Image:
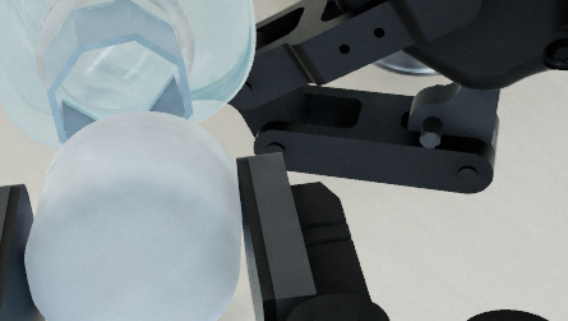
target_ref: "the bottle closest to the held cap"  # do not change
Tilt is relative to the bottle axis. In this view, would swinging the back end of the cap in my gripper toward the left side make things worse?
Yes
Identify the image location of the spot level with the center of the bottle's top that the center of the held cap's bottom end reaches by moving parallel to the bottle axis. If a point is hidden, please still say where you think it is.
[120, 103]
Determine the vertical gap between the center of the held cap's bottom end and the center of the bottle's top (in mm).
34.5
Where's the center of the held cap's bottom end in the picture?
[142, 201]
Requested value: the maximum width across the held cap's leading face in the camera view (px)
202
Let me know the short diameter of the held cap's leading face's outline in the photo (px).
173
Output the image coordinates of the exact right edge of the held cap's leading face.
[242, 183]
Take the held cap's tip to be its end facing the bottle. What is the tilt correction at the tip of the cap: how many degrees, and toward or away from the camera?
2.1° toward the camera
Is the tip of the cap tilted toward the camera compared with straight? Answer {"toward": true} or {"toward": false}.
{"toward": false}
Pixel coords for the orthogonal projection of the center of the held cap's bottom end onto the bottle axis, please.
[143, 200]
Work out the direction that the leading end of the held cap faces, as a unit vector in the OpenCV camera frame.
[0.00, -0.54, 0.84]
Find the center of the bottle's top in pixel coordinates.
[121, 102]
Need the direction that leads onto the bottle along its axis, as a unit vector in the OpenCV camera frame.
[-0.11, -0.55, 0.83]
